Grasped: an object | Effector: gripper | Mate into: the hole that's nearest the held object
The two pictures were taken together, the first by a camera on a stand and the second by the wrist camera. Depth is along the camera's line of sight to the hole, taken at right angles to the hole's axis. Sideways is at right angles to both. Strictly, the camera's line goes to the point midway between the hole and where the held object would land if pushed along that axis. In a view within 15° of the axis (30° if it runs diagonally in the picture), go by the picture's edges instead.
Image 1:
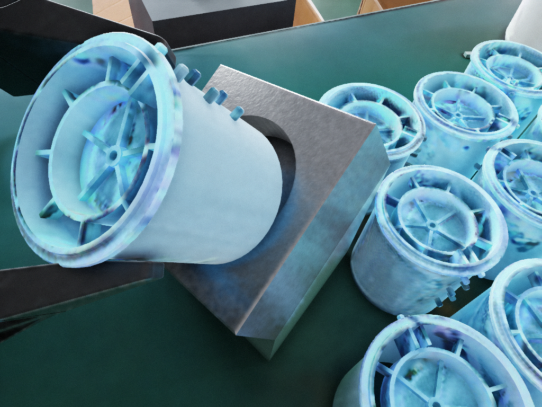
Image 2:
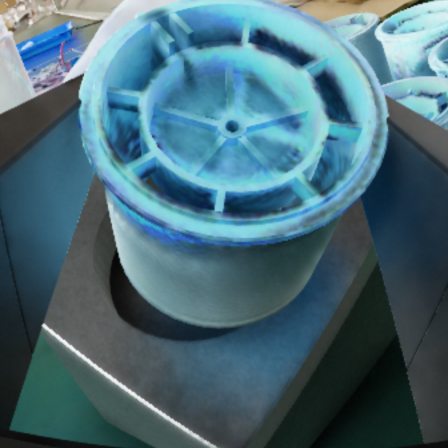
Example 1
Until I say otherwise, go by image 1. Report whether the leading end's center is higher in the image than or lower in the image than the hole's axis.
lower

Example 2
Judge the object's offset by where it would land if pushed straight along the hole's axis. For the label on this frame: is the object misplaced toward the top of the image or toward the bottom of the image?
Bottom

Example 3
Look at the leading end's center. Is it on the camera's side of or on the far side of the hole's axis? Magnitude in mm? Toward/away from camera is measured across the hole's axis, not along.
camera's side, 4.8 mm

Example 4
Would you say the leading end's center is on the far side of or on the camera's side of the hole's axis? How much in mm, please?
camera's side, 4.8 mm

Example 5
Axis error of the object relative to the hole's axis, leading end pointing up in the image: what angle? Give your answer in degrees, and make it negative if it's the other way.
+10
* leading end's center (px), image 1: [217, 191]
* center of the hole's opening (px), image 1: [228, 177]
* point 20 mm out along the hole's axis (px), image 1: [197, 153]
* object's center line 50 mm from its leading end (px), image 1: [96, 149]
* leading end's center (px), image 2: [218, 232]
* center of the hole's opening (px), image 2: [191, 244]
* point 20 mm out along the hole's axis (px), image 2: [177, 206]
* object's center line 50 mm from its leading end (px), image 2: [234, 109]
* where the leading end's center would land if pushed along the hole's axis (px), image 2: [221, 243]
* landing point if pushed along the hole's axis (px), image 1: [226, 197]

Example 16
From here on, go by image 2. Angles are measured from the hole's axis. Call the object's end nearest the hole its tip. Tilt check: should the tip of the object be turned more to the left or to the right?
right

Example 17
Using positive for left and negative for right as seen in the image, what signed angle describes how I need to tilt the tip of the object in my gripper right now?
-9°
